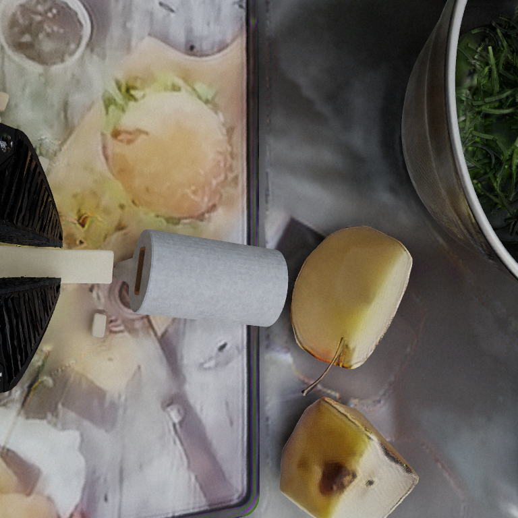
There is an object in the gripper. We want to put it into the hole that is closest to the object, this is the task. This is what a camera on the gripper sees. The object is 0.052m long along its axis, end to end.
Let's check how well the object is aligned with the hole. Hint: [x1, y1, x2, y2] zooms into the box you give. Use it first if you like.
[0, 140, 200, 340]
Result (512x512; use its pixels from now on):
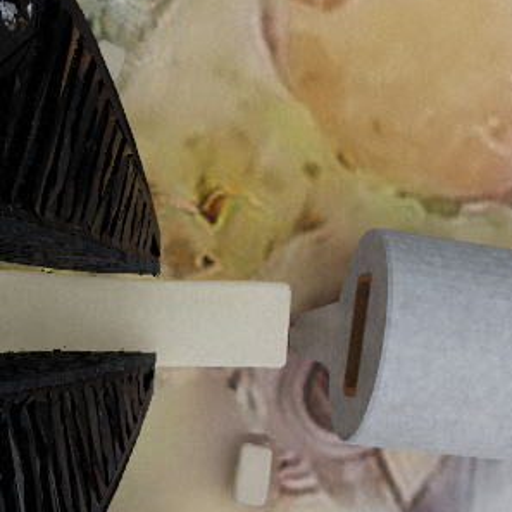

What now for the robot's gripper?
Swing the object's rear end 6° toward the top of the picture and 2° to the near side, pivoting on its leading end. Shift the object 1.9 mm to the near side. Then slide it straight in.
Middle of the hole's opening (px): [357, 334]
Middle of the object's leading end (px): [288, 325]
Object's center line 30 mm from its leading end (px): [51, 316]
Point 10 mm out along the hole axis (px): [284, 324]
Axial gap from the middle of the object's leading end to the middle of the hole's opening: 9.0 mm
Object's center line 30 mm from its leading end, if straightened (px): [53, 294]
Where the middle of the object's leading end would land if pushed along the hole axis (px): [353, 333]
